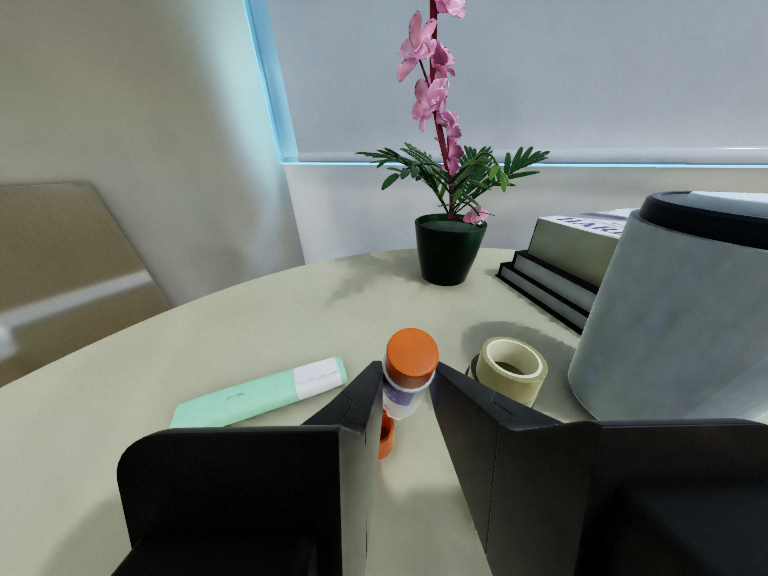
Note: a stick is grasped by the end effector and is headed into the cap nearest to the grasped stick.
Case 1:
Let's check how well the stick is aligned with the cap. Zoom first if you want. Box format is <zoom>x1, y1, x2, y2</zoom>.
<zoom>290, 320, 470, 500</zoom>
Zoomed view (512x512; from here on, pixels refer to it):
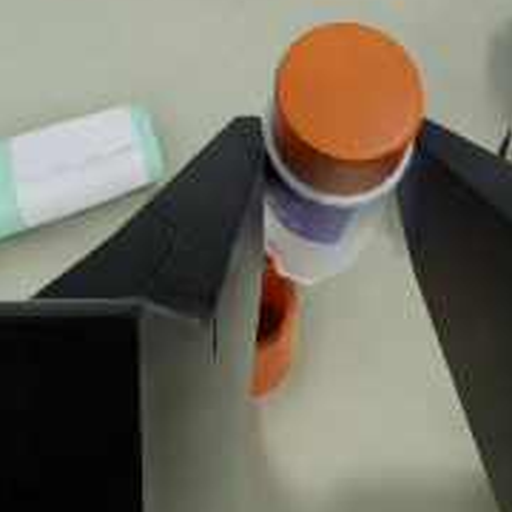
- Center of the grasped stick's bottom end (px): (305, 240)
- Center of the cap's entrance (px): (245, 297)
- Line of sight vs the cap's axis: 29.3°
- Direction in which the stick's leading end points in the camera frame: [-0.03, 0.63, 0.78]
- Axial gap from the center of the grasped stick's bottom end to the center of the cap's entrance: 7.9 mm
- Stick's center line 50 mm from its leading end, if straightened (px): (310, 65)
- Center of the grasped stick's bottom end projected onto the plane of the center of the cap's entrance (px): (304, 262)
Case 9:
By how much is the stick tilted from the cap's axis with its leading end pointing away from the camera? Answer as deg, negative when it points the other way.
20.6
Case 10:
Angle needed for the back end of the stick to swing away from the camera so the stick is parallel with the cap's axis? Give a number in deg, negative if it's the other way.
20.6
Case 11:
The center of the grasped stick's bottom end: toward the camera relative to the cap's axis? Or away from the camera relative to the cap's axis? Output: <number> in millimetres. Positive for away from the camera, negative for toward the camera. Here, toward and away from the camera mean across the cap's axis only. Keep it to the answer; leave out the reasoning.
7.5
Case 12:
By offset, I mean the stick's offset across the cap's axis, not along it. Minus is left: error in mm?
12.7 mm
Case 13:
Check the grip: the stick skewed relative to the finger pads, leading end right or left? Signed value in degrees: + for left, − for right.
0.0
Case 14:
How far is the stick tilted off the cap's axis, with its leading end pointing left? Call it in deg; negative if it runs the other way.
2.1
